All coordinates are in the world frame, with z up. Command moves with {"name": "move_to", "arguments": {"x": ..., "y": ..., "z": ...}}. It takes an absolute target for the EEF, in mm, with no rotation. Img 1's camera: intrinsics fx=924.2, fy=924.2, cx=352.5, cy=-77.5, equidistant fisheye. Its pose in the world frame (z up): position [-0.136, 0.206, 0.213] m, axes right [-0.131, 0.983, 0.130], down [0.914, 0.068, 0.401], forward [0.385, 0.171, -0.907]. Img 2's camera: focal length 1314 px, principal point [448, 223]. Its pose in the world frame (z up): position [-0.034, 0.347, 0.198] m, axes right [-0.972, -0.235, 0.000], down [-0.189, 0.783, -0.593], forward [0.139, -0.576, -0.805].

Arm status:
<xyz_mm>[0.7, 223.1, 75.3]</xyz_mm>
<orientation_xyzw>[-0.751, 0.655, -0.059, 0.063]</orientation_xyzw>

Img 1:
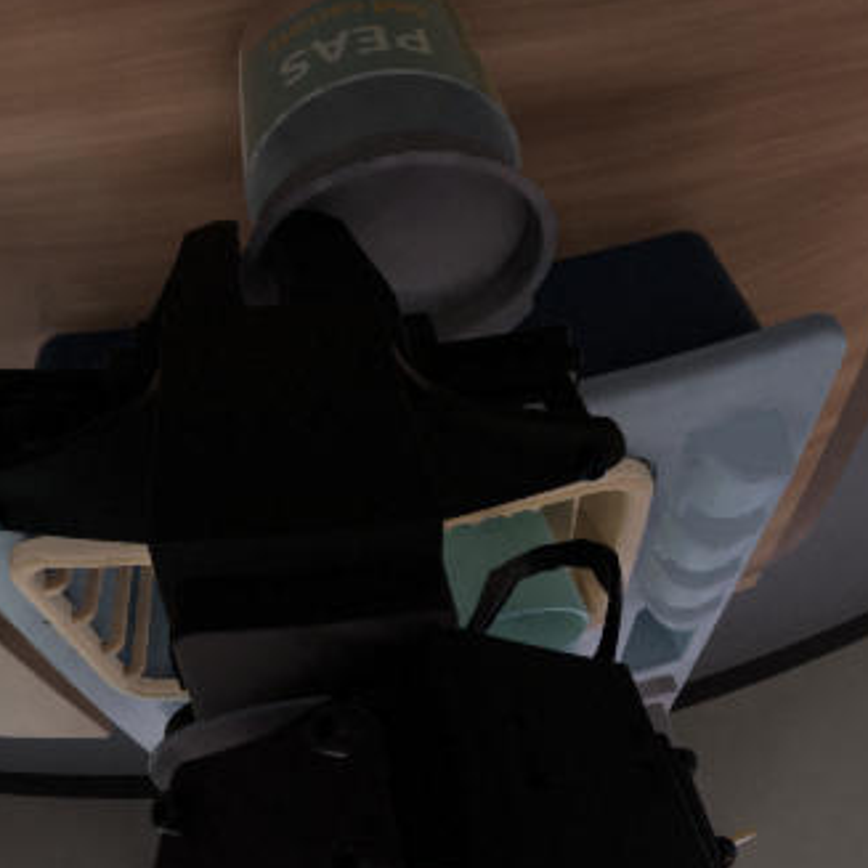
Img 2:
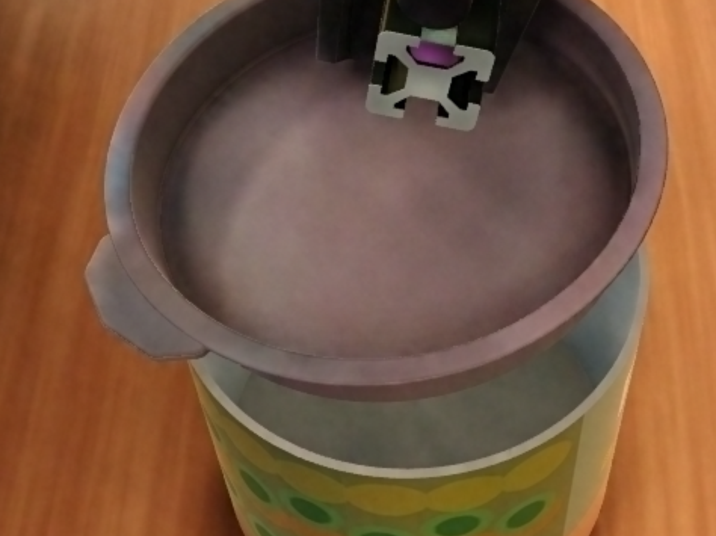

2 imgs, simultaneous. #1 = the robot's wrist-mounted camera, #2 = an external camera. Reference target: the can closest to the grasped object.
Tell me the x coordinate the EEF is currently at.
0.7 mm

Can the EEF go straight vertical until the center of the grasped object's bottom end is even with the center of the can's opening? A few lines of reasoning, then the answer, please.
Now at [0.7, 223.1, 75.3]
Move by [0.0, 0.0, -13.9]
x: 0.7 + 0.0 = 0.7
y: 223.1 + 0.0 = 223.1
z: 75.3 - 13.9 = 61.4
=> {"name": "move_to", "arguments": {"x": 0.7, "y": 223.1, "z": 61.4}}
